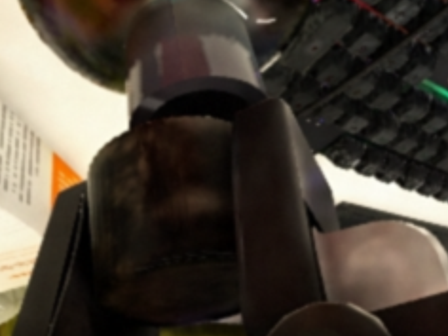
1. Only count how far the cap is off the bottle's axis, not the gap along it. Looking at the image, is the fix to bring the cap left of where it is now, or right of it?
The fix is to bring it right.
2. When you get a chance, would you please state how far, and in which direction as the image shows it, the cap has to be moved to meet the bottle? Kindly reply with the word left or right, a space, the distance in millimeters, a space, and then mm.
right 5 mm
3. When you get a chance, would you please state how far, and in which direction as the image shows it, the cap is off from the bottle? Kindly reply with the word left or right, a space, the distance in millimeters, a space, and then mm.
left 5 mm
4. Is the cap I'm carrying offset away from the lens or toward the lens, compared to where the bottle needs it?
It's offset away from the lens.
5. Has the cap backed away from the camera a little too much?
Yes
